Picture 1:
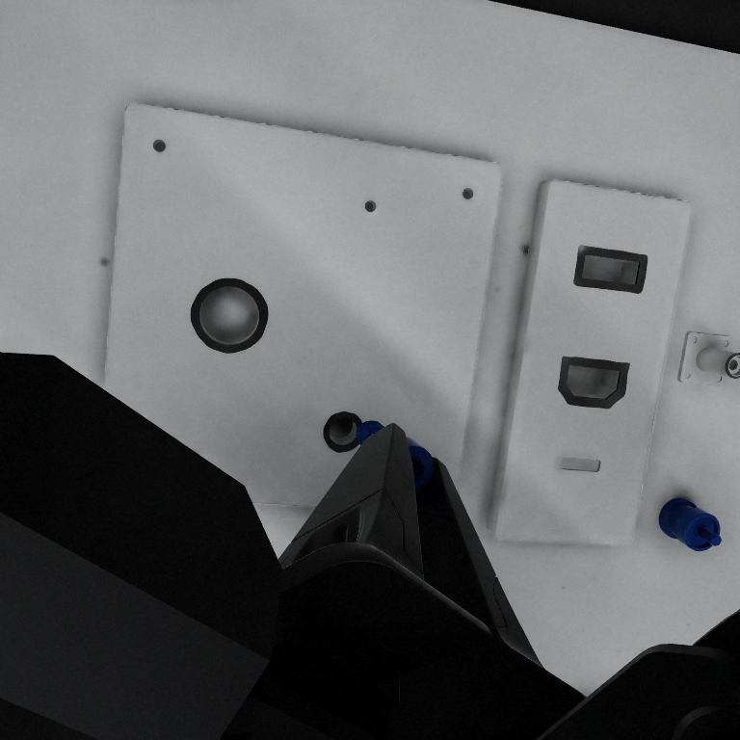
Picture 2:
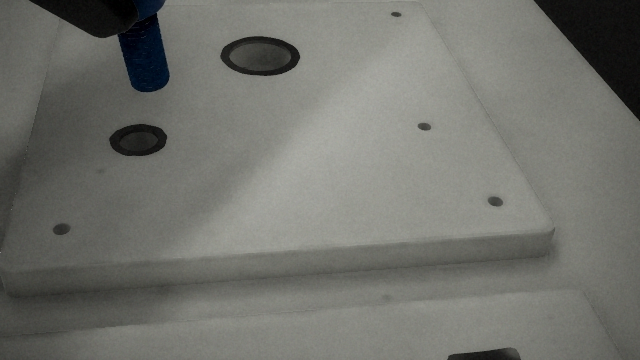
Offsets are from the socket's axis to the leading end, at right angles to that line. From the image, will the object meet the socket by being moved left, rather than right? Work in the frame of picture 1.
Yes
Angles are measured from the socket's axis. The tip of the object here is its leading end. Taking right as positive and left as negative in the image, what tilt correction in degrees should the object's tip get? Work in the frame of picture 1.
11°
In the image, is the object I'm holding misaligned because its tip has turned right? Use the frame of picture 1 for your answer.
No
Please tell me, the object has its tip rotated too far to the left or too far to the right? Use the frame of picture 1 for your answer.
Too far to the left.
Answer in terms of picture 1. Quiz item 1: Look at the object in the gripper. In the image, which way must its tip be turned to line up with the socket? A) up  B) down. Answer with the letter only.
B
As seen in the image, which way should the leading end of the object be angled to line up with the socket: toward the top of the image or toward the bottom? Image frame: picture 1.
bottom
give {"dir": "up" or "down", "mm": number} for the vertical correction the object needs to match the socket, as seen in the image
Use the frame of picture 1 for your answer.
{"dir": "down", "mm": 3.8}
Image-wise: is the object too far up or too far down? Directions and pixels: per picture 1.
Too far up
